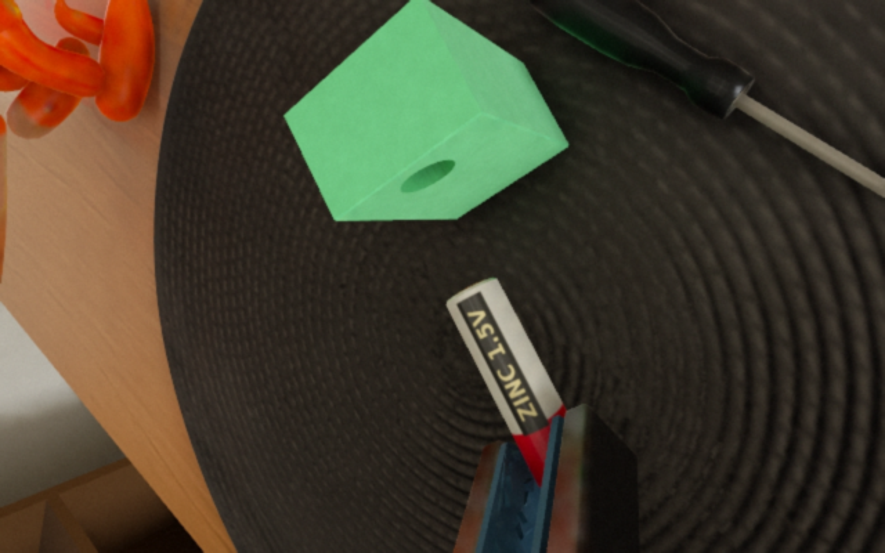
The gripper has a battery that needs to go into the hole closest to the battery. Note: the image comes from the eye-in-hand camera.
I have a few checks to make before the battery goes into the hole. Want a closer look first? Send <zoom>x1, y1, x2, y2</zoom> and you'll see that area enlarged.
<zoom>190, 60, 660, 530</zoom>
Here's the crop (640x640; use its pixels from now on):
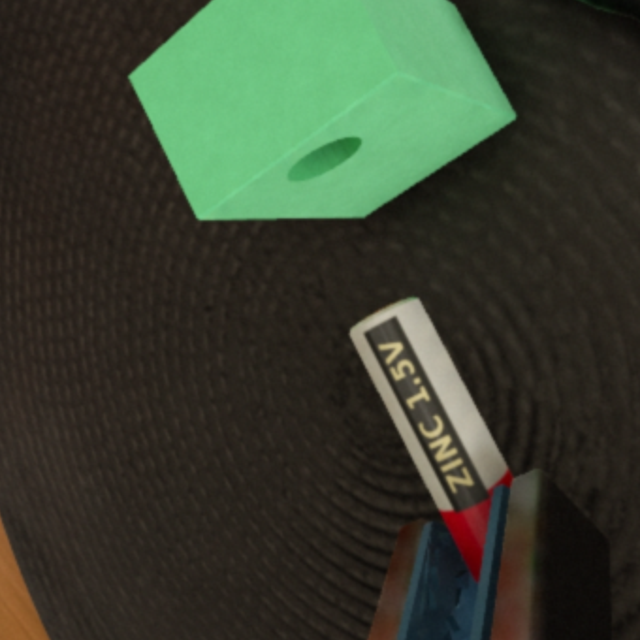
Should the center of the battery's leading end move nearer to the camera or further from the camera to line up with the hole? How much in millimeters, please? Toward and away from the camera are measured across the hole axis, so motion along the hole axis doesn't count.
Nearer, 6.1 mm
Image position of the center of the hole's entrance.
(324, 159)
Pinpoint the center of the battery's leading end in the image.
(381, 311)
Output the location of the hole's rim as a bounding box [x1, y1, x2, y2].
[286, 136, 361, 181]
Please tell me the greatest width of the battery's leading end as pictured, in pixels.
78 px
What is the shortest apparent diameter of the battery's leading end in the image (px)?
8 px
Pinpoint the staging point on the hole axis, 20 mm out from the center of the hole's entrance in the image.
(375, 258)
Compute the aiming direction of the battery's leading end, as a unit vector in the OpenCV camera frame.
[-0.45, -0.88, 0.14]
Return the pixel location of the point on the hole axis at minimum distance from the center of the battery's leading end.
(396, 299)
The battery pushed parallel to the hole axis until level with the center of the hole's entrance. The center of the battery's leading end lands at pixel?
(312, 177)
